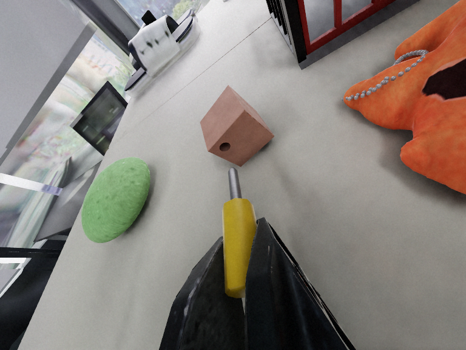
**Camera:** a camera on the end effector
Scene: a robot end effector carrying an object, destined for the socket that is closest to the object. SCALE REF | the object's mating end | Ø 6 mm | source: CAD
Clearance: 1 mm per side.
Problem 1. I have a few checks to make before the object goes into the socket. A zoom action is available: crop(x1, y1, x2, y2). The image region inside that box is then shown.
crop(180, 120, 280, 220)
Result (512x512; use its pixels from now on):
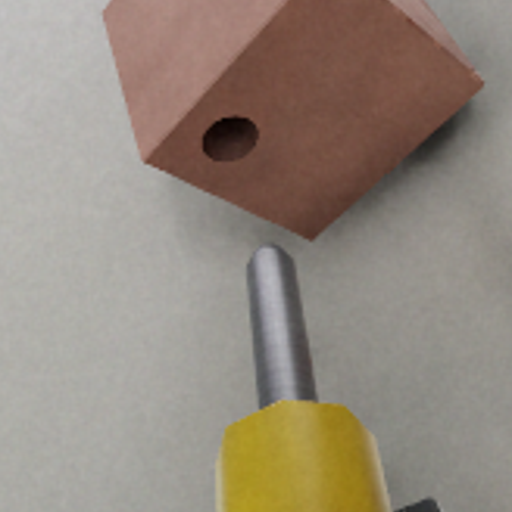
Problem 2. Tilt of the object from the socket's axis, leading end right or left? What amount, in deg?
8° right
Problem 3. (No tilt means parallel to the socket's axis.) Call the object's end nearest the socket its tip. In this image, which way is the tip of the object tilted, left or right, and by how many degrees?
Right, 8 degrees
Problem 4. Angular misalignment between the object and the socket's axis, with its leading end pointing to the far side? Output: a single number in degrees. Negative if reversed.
12
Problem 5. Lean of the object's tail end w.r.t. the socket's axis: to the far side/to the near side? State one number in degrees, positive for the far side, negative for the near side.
-12
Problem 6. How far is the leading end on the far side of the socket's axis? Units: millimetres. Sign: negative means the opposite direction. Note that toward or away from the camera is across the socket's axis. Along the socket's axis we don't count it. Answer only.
0.0
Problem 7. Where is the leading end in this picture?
(268, 254)
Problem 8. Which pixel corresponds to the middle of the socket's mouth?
(230, 139)
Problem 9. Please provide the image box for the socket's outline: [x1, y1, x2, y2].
[201, 116, 258, 162]
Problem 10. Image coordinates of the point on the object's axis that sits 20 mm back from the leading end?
(285, 378)
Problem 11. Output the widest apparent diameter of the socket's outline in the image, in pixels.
58
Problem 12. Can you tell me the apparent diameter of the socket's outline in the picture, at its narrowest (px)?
43
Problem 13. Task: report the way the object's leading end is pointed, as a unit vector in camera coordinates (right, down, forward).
[-0.08, -0.66, 0.74]
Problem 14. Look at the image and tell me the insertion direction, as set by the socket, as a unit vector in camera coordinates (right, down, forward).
[-0.27, -0.75, 0.60]
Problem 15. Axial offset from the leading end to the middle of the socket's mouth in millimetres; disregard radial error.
21.2 mm
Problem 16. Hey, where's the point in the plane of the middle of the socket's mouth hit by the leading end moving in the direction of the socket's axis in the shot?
(226, 141)
